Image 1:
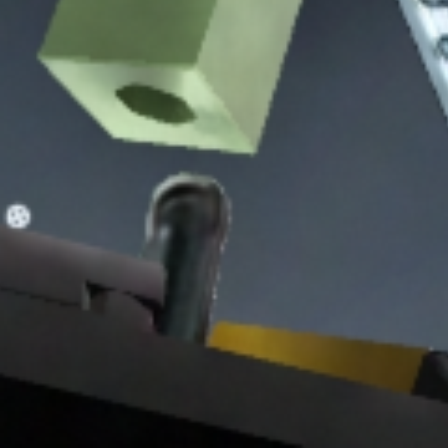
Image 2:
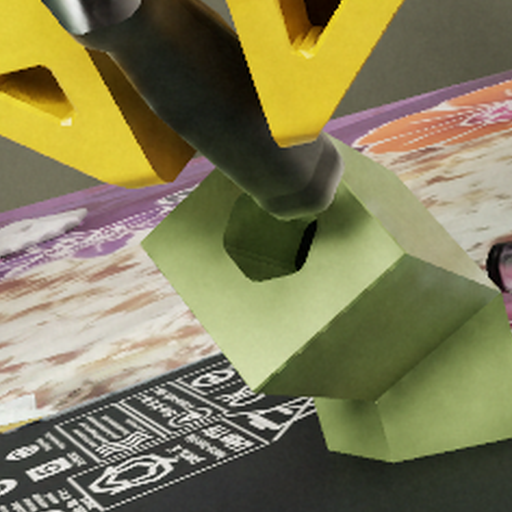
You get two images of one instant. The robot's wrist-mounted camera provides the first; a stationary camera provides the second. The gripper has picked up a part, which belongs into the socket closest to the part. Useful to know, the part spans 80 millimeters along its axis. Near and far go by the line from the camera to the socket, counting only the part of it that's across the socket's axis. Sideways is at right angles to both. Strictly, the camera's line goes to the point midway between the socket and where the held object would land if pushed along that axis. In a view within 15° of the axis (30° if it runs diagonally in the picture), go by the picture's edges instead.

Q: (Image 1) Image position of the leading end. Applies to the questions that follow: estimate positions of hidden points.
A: [195, 183]
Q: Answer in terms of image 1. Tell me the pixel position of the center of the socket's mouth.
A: [155, 105]
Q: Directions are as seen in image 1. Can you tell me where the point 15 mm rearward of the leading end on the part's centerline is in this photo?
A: [173, 294]
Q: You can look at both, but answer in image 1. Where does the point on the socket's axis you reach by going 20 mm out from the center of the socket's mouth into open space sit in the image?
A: [108, 243]
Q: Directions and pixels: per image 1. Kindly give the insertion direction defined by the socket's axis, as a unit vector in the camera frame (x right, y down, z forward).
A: [0.31, -0.90, 0.30]
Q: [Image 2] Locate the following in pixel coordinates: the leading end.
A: [302, 180]
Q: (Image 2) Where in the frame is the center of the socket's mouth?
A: [269, 232]
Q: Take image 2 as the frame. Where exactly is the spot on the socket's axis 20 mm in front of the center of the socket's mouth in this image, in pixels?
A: [192, 206]
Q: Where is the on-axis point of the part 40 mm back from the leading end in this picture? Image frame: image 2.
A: [155, 30]
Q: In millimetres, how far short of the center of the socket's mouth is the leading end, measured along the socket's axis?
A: 9.6 mm
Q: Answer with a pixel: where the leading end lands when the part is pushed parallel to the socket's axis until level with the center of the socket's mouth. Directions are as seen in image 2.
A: [333, 194]
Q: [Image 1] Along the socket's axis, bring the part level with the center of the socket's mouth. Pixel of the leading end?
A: [216, 117]
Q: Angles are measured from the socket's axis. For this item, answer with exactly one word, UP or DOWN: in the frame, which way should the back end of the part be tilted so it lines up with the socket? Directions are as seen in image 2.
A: DOWN
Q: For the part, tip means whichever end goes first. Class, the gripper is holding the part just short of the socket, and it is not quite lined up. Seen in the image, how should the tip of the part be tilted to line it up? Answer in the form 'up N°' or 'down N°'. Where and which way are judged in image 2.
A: up 8°
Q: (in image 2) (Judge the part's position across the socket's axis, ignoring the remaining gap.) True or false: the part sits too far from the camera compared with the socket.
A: False
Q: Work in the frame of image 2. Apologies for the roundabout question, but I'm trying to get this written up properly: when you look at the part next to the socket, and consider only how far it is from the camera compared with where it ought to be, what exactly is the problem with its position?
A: It's too close to the camera
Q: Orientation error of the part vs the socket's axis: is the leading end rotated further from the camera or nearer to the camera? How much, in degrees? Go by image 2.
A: Further, 1°
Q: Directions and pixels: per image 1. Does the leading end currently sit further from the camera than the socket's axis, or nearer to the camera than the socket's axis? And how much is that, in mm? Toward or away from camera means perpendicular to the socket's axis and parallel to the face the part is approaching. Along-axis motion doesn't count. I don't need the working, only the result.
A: Nearer, 2.4 mm
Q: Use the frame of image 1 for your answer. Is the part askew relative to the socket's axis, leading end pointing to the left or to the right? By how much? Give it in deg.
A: Left, 6°
